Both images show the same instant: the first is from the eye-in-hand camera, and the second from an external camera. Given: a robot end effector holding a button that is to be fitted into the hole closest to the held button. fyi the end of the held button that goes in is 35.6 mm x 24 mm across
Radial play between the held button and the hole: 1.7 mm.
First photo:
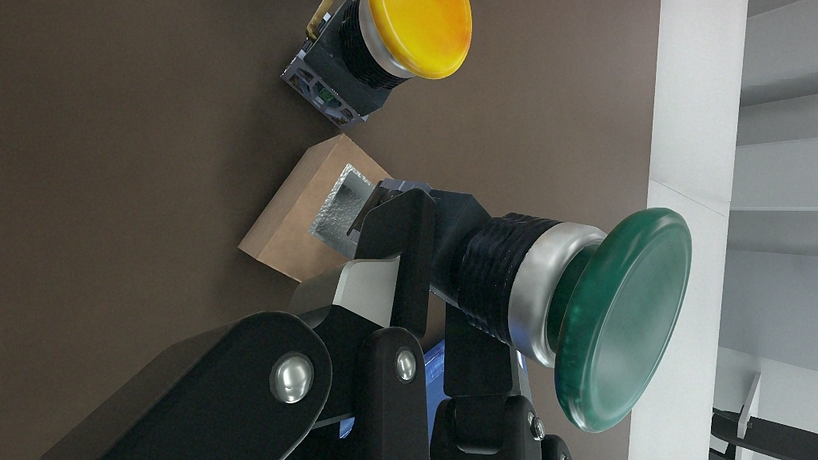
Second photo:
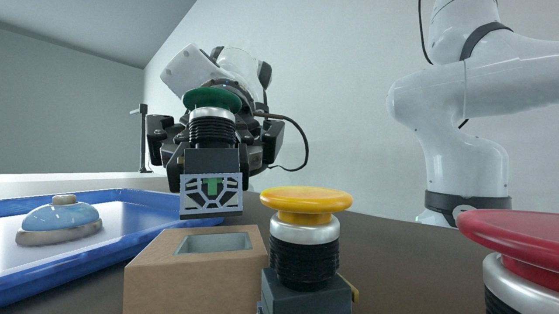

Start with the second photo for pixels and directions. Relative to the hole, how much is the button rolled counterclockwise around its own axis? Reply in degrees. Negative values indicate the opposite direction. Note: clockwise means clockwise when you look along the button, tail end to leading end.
1

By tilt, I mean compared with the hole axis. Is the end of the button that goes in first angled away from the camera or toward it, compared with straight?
toward

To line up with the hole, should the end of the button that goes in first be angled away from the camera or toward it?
away

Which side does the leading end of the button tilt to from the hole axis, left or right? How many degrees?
Right, 1 deg

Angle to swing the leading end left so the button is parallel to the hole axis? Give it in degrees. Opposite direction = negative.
1

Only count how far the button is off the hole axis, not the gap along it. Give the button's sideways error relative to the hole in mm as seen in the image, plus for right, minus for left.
-2.1 mm

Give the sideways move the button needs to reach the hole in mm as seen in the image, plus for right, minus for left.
+2.1 mm
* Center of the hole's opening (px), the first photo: (369, 227)
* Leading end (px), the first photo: (396, 232)
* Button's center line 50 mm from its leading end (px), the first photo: (506, 276)
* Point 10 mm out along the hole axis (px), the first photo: (382, 228)
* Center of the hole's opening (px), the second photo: (216, 241)
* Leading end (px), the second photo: (213, 215)
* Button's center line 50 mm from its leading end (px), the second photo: (214, 139)
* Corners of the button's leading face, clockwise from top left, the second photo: (179, 220), (187, 215), (240, 212), (242, 215)
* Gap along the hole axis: 16.3 mm
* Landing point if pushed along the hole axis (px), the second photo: (213, 241)
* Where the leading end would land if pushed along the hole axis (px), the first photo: (373, 229)

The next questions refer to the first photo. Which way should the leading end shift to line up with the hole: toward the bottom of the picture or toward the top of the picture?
Up
